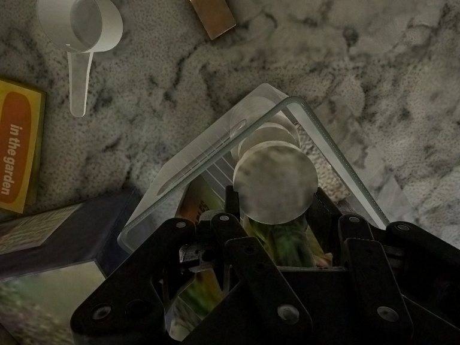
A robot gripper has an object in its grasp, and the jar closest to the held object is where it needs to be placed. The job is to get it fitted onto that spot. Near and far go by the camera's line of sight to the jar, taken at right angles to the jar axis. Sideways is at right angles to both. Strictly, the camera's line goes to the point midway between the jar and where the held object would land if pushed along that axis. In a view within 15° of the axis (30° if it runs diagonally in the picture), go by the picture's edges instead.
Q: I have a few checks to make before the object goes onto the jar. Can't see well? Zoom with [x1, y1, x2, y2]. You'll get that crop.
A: [180, 70, 350, 240]
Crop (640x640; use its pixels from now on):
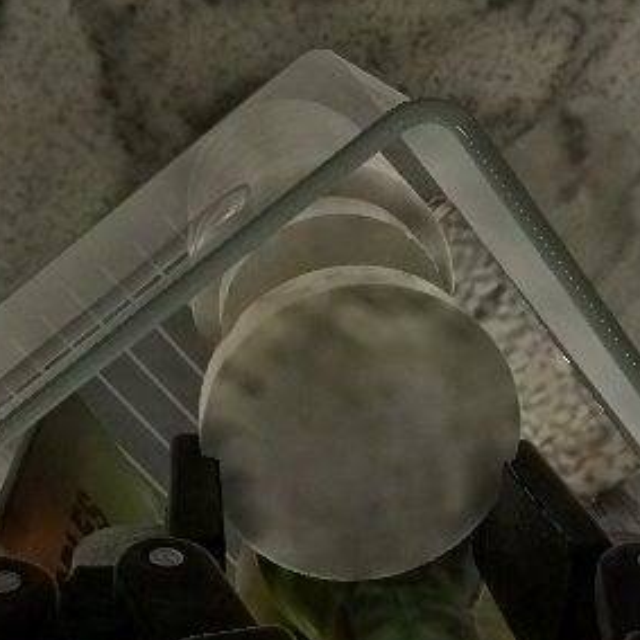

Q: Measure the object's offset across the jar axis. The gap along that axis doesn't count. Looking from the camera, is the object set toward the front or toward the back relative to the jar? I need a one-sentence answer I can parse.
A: It is set toward the back.

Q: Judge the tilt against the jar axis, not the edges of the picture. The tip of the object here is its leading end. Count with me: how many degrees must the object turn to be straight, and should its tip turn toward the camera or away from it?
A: 5.5 degrees, toward the camera.

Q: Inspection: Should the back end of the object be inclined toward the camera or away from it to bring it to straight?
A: The back end should be inclined 5.5° away from the camera.

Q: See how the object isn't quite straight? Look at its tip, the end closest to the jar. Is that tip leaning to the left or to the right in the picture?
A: Left

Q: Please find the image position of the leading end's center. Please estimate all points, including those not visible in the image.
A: (347, 409)

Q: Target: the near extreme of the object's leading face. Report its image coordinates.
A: (295, 273)

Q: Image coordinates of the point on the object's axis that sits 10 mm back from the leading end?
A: (357, 431)

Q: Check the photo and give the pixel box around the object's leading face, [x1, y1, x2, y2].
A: [199, 265, 496, 542]

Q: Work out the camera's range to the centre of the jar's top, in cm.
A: 19.5 cm

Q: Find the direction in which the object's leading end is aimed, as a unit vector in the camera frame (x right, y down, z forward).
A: [-0.01, -0.30, 0.95]

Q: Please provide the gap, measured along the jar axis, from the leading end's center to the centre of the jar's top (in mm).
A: 29 mm

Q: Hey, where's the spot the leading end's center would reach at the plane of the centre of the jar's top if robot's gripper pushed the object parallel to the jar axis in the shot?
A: (324, 342)

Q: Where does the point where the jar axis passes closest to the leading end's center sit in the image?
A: (360, 388)
